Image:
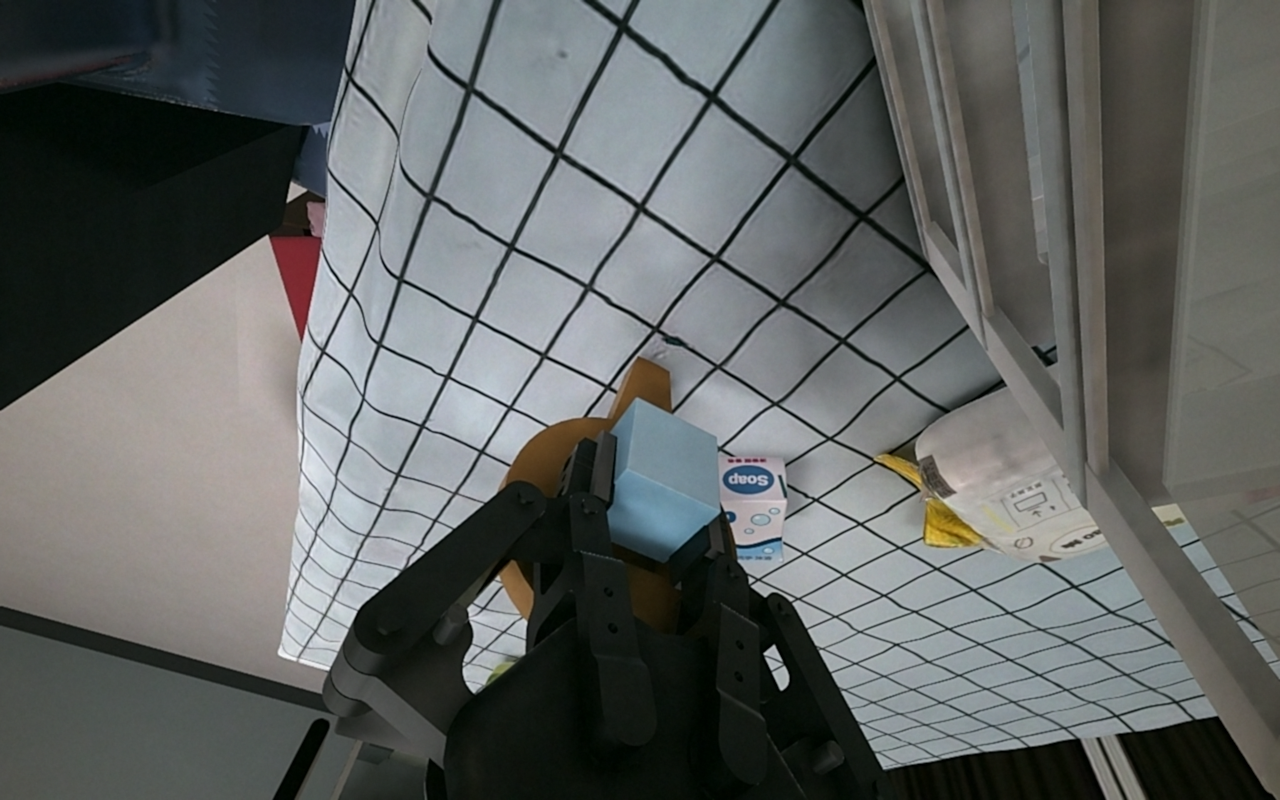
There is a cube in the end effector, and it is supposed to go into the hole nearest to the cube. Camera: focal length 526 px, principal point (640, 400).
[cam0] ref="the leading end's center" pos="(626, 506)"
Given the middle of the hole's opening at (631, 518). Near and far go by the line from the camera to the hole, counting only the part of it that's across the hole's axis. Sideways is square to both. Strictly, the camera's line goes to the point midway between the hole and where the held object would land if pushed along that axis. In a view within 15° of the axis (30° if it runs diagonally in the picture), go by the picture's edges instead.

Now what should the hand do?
Swing the cube's rear end 3.3° nearer to the camera, pivoting on its leading end. Move the cube 4.3 mm to the right. Then guide it straight in.
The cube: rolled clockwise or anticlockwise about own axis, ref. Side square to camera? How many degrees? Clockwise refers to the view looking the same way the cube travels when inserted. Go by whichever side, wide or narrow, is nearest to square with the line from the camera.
anticlockwise, 26.6°
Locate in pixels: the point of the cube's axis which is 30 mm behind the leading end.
(668, 460)
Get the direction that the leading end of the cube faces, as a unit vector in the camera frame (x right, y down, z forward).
[-0.50, 0.65, 0.58]
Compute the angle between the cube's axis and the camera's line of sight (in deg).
45.2°
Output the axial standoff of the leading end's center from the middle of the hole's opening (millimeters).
3.3 mm
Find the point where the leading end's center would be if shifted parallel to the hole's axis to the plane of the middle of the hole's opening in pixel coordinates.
(622, 511)
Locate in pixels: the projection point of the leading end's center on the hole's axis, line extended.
(635, 514)
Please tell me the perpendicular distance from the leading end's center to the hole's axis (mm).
4.3 mm
